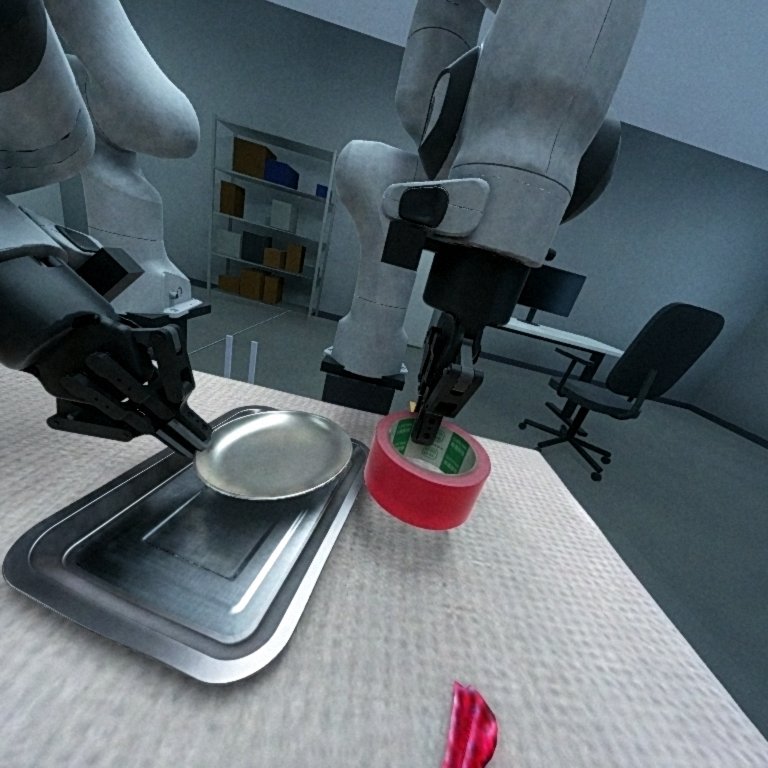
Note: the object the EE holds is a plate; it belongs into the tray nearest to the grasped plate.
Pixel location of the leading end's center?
[279, 456]
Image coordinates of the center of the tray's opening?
[249, 485]
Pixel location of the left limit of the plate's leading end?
[217, 459]
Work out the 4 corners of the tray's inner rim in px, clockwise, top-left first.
[4, 557], [249, 407], [369, 449], [250, 675]
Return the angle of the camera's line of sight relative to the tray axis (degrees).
47°
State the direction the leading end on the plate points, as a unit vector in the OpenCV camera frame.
[-0.12, 0.92, 0.38]
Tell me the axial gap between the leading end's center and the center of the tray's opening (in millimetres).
20 mm
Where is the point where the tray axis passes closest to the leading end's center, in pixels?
[251, 467]
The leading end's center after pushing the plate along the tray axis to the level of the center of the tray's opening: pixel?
[276, 472]
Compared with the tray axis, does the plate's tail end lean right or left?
Left
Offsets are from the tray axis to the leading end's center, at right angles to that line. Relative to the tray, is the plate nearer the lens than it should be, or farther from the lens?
Farther
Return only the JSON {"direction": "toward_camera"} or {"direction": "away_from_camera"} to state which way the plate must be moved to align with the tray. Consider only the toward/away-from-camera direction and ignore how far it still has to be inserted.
{"direction": "toward_camera"}
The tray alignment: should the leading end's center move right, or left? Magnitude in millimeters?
Left, 23 mm
